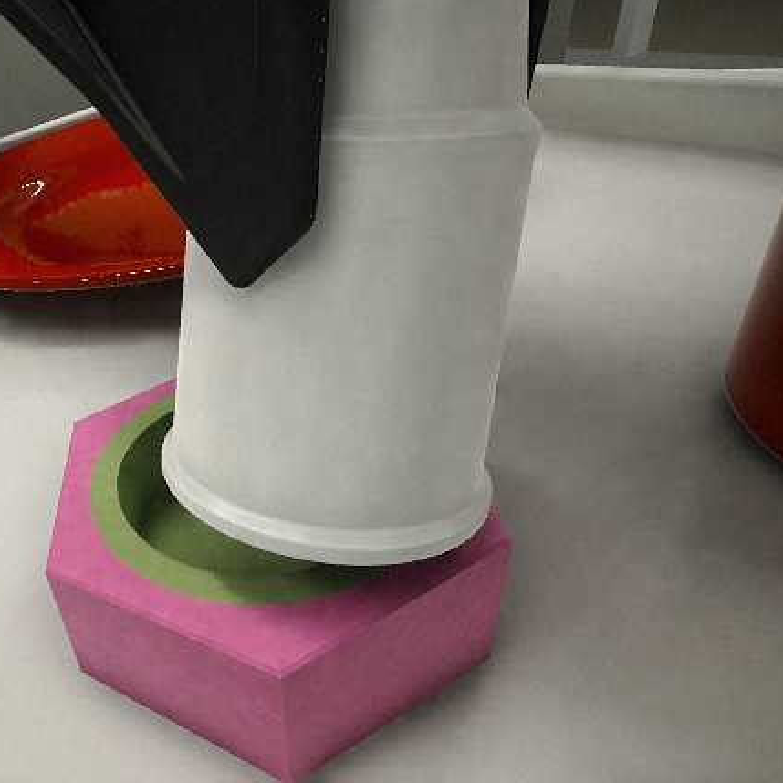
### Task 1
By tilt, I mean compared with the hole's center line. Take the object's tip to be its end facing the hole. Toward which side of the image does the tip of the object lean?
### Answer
Left

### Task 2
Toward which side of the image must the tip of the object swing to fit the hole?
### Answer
Right

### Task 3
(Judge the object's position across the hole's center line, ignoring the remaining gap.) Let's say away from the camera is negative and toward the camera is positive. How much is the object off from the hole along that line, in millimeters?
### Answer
+10.5 mm

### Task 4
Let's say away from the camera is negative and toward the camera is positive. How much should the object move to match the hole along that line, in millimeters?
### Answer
-10.5 mm

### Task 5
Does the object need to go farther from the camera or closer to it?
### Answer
Farther from the camera, by 10.5 mm.

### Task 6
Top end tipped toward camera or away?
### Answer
away

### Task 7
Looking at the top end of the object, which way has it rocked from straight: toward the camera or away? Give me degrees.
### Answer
Away from the camera, 11°

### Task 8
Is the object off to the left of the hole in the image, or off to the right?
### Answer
It's off to the right.

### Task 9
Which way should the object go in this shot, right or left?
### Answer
It should go left.

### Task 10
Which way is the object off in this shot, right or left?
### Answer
It's off to the right.
